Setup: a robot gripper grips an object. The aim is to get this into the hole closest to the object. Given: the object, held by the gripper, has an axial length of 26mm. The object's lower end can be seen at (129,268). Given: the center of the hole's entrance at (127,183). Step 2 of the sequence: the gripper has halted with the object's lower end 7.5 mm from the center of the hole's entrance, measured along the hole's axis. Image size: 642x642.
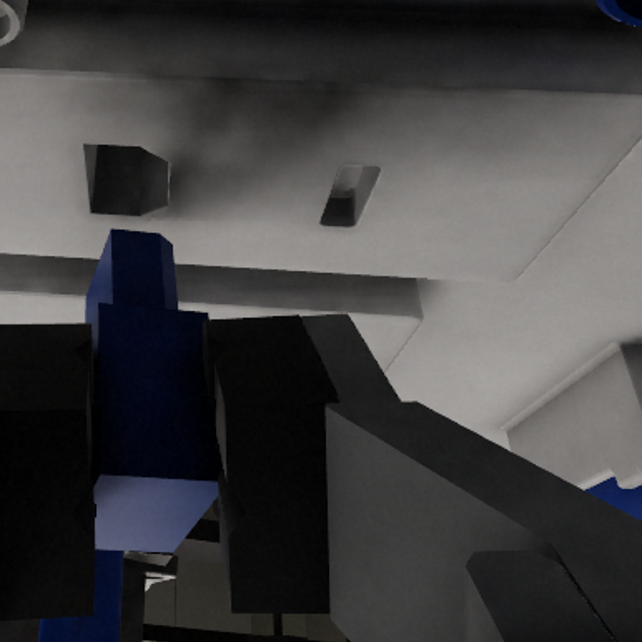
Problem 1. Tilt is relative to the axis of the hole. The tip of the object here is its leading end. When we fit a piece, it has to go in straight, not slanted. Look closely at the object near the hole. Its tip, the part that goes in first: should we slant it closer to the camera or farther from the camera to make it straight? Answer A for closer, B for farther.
A
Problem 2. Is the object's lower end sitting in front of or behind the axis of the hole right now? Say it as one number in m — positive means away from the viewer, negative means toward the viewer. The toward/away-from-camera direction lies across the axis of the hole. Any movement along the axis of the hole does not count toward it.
0.0075
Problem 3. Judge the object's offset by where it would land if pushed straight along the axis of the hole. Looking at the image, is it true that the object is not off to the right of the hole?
No
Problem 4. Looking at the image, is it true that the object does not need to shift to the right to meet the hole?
Yes
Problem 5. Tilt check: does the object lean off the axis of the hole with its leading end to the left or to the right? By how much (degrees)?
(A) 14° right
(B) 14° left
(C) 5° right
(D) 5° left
D
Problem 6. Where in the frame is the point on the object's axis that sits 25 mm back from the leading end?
(139,501)
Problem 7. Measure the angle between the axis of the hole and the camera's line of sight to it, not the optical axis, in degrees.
64°
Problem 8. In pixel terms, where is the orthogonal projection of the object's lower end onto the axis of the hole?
(124,243)
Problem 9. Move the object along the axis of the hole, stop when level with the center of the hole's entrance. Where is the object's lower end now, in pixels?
(132,210)
